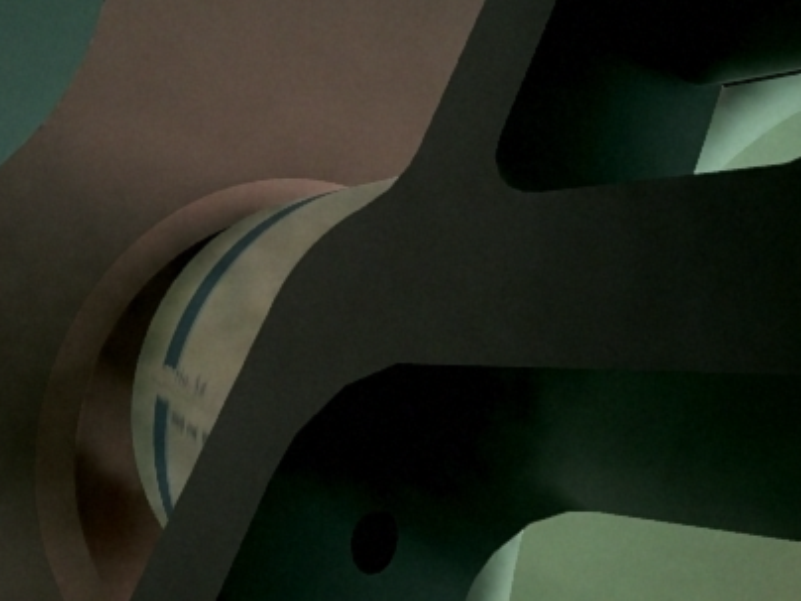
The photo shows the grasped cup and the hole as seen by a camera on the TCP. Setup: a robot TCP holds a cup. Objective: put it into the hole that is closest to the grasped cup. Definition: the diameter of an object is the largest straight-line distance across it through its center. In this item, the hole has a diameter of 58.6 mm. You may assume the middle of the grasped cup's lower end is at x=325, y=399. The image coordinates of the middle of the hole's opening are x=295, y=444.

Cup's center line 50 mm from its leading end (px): x=588, y=492
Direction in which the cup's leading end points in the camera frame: [-0.44, -0.02, 0.90]
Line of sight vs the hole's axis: 31°
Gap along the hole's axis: 2.4 mm
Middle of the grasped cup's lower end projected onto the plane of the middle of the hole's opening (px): x=315, y=397

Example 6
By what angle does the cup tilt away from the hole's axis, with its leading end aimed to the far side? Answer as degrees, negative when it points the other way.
3

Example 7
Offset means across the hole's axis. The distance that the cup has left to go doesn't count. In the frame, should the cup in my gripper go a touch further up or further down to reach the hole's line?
down

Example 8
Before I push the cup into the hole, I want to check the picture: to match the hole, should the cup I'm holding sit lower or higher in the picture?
lower

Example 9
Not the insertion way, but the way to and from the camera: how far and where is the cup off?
1.0 mm too far from the camera

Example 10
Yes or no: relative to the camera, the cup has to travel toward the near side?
Yes

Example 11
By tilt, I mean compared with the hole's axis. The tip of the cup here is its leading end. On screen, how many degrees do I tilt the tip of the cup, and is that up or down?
3°, down
